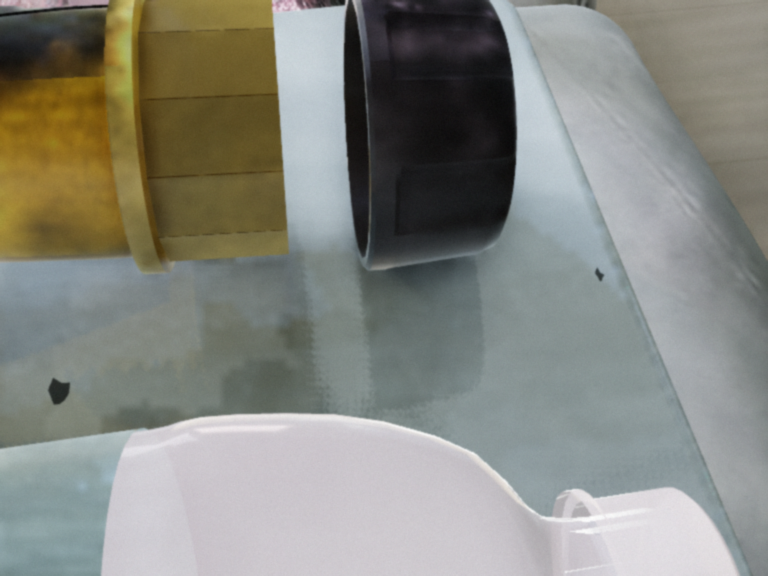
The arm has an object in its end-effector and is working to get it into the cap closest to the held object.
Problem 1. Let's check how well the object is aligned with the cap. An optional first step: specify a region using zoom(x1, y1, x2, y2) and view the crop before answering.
zoom(70, 0, 500, 430)
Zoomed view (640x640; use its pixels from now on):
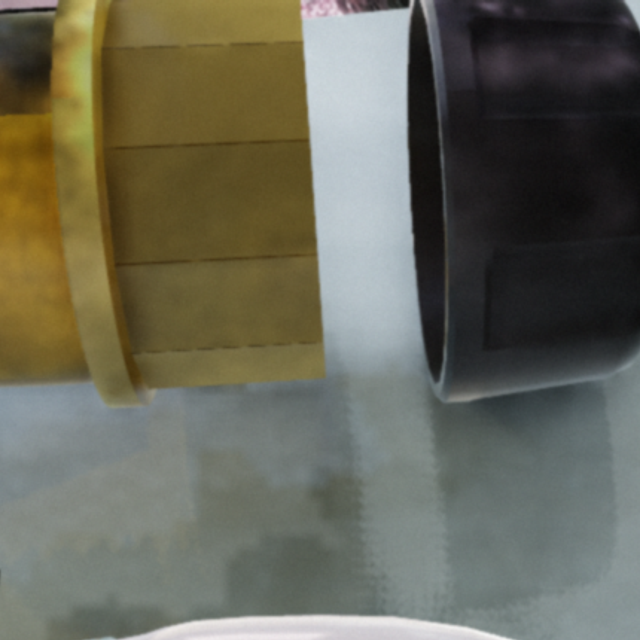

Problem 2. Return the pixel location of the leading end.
(313, 191)

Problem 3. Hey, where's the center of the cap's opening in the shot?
(424, 196)

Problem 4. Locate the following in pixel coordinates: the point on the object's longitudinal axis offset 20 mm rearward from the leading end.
(147, 199)

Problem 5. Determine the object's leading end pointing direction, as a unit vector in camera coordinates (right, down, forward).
[0.99, -0.07, 0.11]

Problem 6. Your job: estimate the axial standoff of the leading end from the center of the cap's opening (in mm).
13.8

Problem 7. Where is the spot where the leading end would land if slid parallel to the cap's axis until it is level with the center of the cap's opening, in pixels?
(425, 186)

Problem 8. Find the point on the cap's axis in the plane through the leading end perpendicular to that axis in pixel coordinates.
(314, 201)

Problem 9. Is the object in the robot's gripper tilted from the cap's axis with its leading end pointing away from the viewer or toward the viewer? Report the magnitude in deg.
0°

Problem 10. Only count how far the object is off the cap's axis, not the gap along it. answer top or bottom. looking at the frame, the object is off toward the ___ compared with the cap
top

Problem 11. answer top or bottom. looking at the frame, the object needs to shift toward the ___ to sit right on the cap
bottom

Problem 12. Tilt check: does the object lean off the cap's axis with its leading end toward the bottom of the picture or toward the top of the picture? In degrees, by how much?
0°
